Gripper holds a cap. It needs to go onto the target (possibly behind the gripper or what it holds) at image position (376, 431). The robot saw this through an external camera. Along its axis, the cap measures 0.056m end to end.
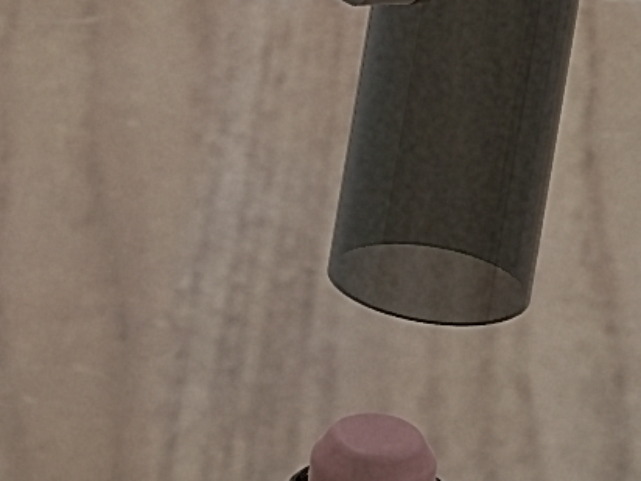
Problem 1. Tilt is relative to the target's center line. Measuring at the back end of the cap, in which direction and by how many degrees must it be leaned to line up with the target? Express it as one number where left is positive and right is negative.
+4°
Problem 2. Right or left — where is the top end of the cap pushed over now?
It is pushed over to the right.
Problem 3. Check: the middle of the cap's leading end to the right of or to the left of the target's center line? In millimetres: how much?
right, 3.5 mm
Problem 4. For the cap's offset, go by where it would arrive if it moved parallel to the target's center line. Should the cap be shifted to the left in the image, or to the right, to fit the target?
It should be shifted to the left.
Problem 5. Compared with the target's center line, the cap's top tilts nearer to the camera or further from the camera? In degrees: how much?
further, 5°
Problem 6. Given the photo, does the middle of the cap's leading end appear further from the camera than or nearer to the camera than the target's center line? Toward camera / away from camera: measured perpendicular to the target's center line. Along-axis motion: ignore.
further
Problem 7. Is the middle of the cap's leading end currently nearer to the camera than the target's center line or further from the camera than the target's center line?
further
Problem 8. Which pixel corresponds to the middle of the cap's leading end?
x=428, y=284
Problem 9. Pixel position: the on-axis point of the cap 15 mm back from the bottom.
x=453, y=131
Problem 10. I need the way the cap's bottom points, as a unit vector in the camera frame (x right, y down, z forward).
[-0.14, 0.92, 0.37]
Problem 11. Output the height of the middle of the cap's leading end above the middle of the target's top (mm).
13.1 mm
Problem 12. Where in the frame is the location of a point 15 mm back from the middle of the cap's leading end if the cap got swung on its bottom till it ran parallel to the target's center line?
x=442, y=136
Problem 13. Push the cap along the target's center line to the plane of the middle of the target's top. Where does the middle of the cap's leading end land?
x=417, y=411
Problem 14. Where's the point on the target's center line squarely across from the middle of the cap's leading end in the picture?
x=387, y=304
